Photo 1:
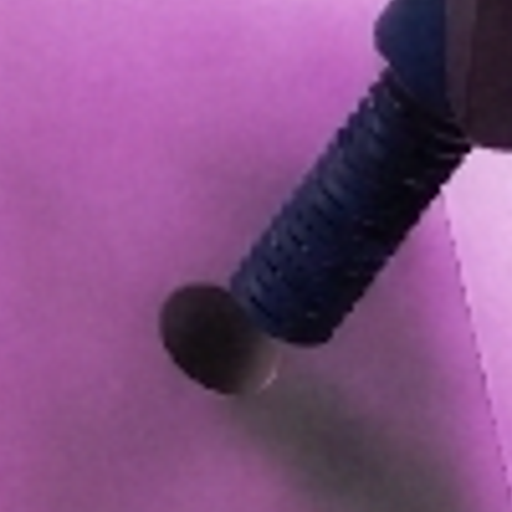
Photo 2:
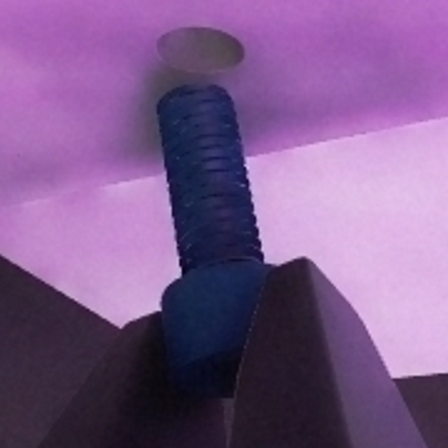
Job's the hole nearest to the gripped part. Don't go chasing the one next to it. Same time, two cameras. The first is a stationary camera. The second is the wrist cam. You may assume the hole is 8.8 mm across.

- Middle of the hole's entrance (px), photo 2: (199, 51)
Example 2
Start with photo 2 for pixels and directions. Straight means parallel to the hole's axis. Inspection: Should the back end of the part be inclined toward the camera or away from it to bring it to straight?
The back end should be inclined 2.9° away from the camera.
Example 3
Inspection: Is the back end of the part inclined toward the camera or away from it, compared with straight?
The back end is inclined 2.9° toward the camera.
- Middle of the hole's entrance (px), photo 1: (221, 338)
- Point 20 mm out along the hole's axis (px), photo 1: (380, 149)
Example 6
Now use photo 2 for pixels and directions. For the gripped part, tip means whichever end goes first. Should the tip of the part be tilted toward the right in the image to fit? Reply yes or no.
yes
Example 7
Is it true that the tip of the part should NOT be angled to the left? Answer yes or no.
yes
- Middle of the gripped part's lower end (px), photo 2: (194, 103)
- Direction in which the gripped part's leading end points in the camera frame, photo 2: [-0.12, -0.78, 0.62]
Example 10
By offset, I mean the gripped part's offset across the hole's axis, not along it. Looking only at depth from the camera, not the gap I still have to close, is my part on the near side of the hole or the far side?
It's on the far side.
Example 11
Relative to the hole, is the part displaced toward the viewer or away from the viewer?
Away from the viewer
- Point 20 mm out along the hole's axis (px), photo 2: (183, 234)
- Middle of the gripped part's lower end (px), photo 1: (280, 307)
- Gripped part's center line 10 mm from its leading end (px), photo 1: (364, 194)
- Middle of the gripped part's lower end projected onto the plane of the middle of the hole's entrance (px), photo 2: (198, 60)
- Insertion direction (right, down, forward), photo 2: [0.11, -0.81, 0.58]
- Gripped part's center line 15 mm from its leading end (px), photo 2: (218, 240)
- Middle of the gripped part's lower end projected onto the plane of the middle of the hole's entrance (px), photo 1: (240, 354)
